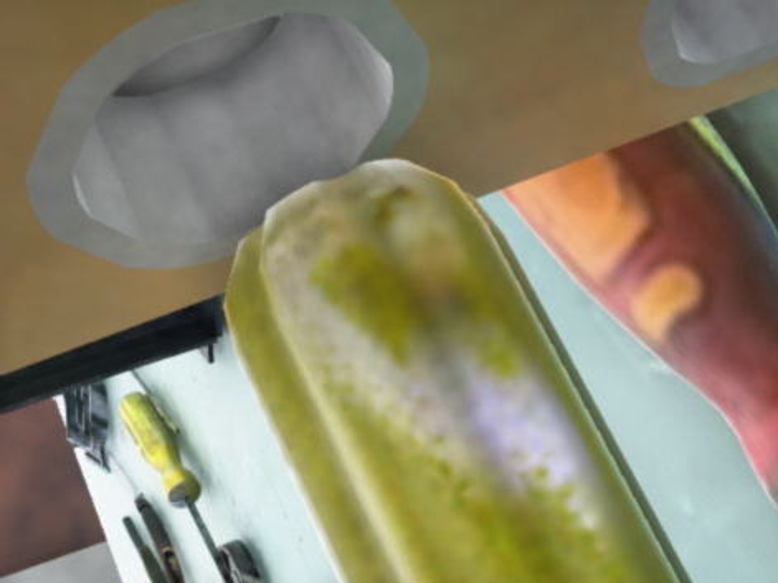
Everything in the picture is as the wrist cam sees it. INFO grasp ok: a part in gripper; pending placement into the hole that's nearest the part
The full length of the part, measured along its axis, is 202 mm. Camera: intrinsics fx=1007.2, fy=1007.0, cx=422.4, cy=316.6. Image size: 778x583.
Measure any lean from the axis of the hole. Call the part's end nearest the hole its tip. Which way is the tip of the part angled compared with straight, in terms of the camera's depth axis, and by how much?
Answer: Toward the camera, 9°
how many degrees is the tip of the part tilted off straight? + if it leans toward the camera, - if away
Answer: +9°
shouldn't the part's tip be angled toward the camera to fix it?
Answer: no
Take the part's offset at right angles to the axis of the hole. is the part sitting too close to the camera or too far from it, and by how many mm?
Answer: too far from the camera, 4 mm
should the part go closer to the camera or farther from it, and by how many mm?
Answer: closer to the camera, 4 mm
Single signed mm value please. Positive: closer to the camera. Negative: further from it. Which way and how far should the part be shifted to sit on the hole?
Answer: 4
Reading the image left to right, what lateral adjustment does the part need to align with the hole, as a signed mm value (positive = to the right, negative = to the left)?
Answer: -3 mm
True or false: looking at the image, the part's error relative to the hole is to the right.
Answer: True
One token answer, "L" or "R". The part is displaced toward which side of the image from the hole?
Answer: R
